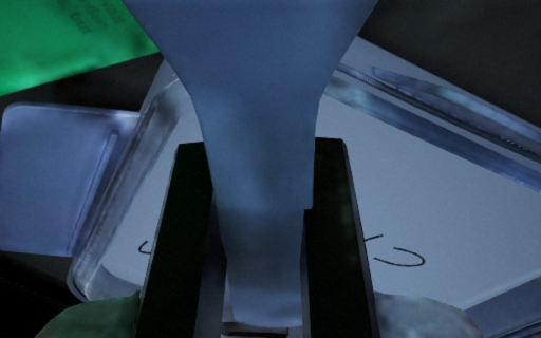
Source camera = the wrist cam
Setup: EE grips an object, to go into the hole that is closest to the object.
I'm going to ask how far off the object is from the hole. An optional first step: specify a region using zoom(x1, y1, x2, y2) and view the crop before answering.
zoom(200, 158, 380, 338)
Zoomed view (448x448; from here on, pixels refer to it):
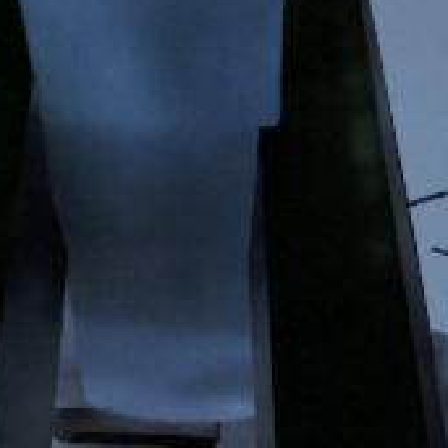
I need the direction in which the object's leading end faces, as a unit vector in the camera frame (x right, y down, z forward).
[0.02, 0.47, 0.88]
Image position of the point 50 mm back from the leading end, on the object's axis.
(164, 262)
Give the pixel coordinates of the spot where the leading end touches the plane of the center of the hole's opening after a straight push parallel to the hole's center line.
(177, 419)
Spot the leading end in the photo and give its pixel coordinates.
(176, 410)
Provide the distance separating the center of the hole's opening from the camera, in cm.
15.5 cm
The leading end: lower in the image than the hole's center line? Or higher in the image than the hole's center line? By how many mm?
higher, 0.8 mm
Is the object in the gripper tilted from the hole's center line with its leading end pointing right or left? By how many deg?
0°
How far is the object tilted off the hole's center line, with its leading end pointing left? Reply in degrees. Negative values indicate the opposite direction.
0
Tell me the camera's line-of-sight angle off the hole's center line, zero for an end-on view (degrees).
7°
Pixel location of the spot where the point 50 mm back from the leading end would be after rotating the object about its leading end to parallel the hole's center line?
(168, 321)
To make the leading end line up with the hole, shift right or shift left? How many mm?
left, 4.7 mm
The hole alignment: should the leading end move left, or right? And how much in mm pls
left, 4.7 mm
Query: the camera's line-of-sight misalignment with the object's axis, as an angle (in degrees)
12°
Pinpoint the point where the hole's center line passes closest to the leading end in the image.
(133, 418)
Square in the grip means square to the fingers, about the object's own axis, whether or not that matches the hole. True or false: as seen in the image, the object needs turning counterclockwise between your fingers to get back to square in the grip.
True
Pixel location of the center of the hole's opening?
(136, 427)
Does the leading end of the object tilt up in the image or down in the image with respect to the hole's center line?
down
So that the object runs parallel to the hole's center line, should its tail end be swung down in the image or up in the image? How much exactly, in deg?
down, 5°
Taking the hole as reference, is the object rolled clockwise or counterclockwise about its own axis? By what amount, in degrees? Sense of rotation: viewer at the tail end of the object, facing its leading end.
clockwise, 1°
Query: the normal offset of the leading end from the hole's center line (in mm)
4.8 mm
